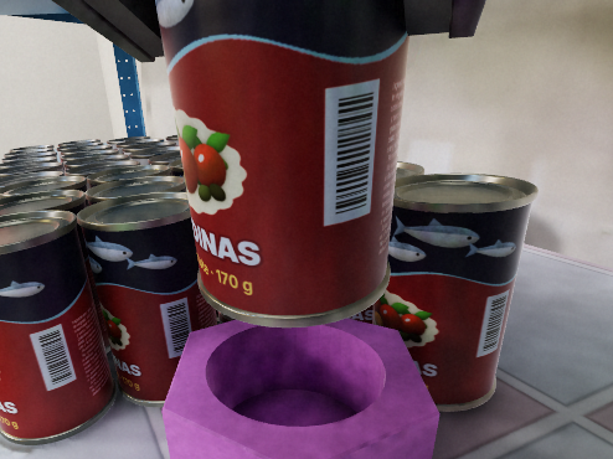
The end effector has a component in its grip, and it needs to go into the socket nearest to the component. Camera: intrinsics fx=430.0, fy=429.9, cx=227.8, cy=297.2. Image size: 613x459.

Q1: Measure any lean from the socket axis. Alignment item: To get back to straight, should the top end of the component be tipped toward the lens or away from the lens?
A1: The top end should be tipped 7° away from the lens.
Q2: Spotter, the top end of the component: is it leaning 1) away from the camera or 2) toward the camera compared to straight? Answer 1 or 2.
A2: 2
